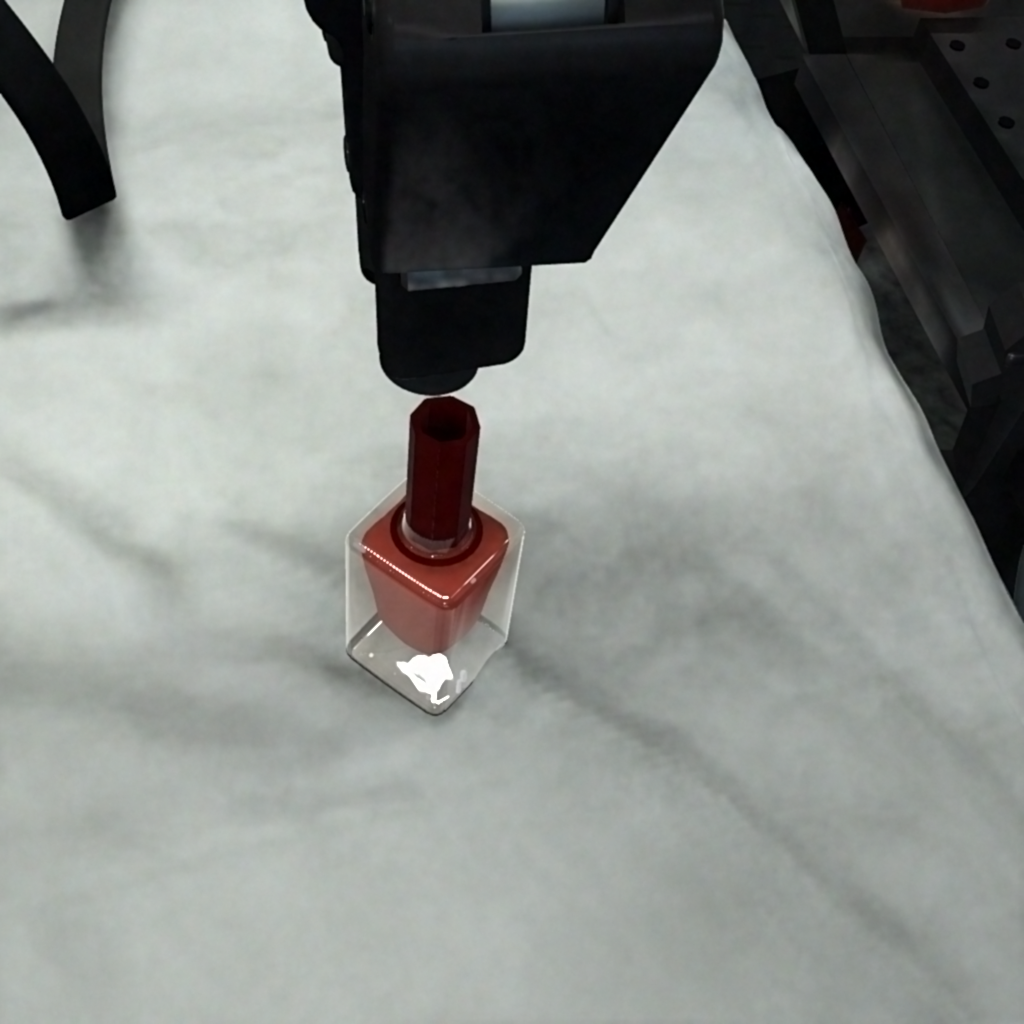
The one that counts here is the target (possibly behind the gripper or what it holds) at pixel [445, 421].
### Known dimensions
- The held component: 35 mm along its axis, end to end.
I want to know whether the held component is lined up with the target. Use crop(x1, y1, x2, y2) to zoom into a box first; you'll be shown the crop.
crop(340, 290, 540, 490)
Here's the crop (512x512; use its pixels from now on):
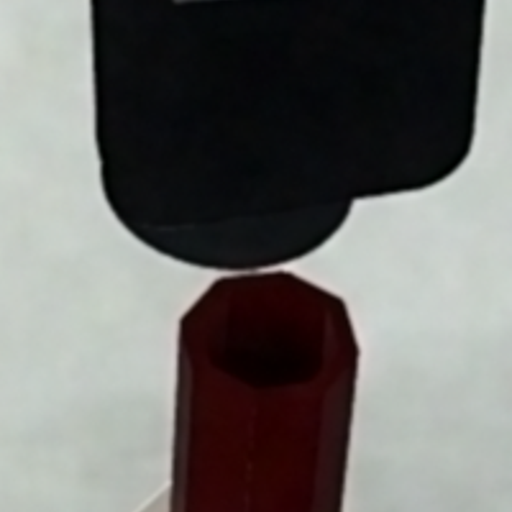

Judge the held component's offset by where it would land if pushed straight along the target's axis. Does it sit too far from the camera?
No.

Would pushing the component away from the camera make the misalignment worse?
No

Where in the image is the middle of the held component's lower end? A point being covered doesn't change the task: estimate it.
[228, 178]

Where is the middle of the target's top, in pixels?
[269, 336]

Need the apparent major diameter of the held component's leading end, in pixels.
257 px

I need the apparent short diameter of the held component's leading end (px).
185 px

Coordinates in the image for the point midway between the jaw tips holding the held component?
[261, 45]

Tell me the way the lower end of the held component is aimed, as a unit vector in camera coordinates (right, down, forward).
[-0.11, 0.60, 0.79]

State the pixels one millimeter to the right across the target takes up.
14.4

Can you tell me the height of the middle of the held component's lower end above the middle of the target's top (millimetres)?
16.1 mm

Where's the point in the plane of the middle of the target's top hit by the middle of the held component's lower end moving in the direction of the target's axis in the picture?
[218, 340]
